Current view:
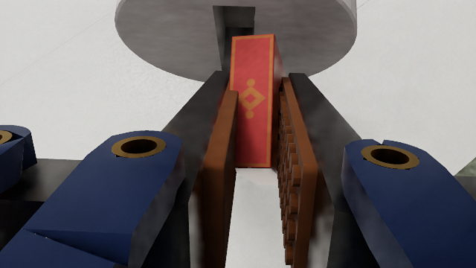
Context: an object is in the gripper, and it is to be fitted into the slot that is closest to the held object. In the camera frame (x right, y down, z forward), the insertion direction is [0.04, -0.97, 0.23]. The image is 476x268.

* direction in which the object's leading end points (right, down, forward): [0.05, -0.97, 0.22]
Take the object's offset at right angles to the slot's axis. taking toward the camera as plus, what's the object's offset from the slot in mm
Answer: +10 mm
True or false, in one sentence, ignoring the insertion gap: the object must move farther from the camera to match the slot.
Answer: True, it must move farther from the camera.
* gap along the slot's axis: 13 mm
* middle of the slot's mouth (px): [235, 44]
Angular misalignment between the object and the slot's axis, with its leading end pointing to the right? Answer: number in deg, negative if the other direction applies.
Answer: 0
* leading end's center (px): [266, 69]
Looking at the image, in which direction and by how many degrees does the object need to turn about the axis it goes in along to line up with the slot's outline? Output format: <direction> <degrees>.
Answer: clockwise 12
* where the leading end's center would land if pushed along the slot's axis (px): [267, 31]
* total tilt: 1°
